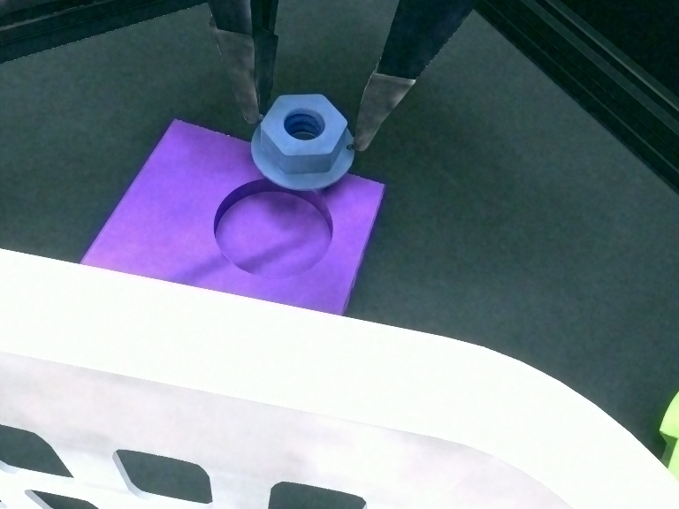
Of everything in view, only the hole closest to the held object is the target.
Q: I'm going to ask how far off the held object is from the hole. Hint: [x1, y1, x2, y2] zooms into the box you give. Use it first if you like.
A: [140, 0, 500, 360]
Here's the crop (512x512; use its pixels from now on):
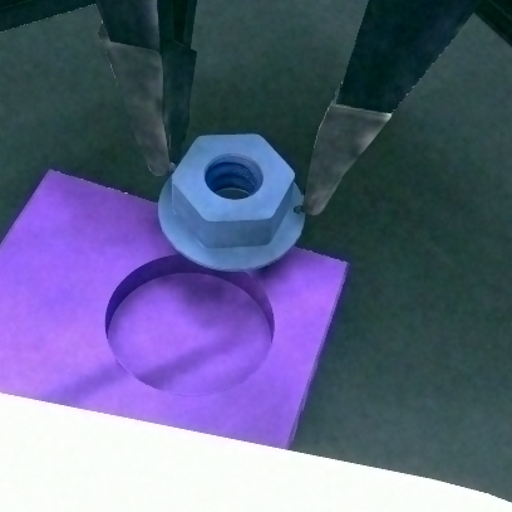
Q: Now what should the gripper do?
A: Swing the held object's tail end 3.2 degrees farther from the camera, pivoting on its bottom. Move the held object 8.0 mm left and 22.5 mm closer to the camera. Then push it straight in.
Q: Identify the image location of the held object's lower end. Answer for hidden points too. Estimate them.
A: (232, 212)
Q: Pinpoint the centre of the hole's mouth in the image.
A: (190, 320)
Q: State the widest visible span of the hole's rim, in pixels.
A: 169
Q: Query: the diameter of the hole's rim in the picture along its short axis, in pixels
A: 140
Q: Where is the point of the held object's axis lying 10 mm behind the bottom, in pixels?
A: (233, 183)
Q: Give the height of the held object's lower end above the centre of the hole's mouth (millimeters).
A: 12.4
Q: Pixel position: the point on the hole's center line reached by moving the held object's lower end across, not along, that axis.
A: (191, 288)
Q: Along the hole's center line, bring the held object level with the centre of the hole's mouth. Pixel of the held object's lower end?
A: (229, 246)
